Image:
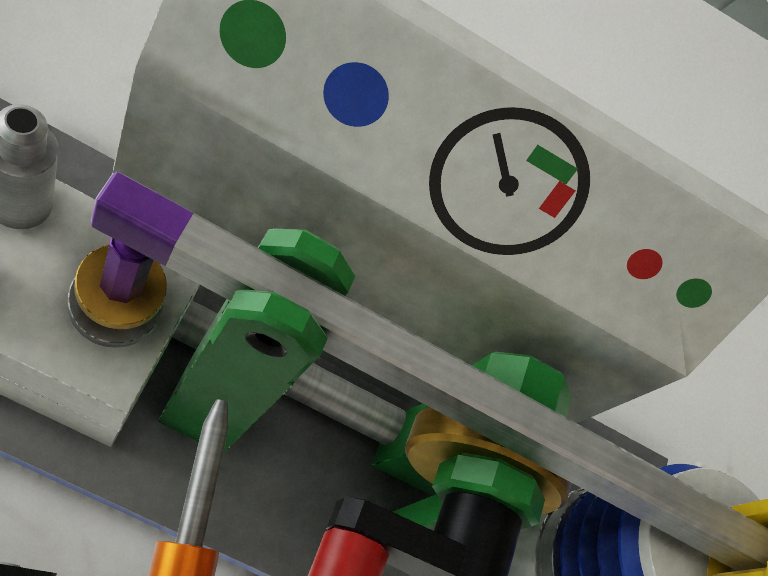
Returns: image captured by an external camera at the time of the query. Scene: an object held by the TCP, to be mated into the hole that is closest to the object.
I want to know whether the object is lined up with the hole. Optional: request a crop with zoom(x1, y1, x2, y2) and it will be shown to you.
zoom(70, 200, 360, 490)
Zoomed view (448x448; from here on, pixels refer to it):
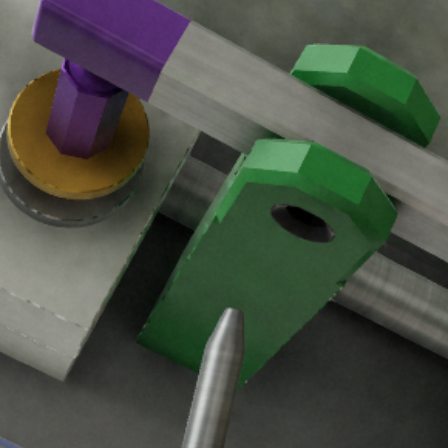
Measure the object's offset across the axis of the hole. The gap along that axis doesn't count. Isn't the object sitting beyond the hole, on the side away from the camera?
Yes
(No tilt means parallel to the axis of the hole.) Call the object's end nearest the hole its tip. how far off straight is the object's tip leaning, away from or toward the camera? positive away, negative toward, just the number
-6°
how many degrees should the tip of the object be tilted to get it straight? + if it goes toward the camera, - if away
-6°
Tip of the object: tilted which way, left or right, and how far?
14° to the left
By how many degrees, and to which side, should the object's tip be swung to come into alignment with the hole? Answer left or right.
14 degrees, right
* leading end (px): (234, 310)
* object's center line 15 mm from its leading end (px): (211, 409)
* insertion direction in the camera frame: [0.34, -0.80, 0.50]
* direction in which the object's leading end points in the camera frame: [0.15, -0.92, 0.37]
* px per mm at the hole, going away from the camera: 2.6
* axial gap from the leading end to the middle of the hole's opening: 13.9 mm
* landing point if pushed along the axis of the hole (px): (273, 234)
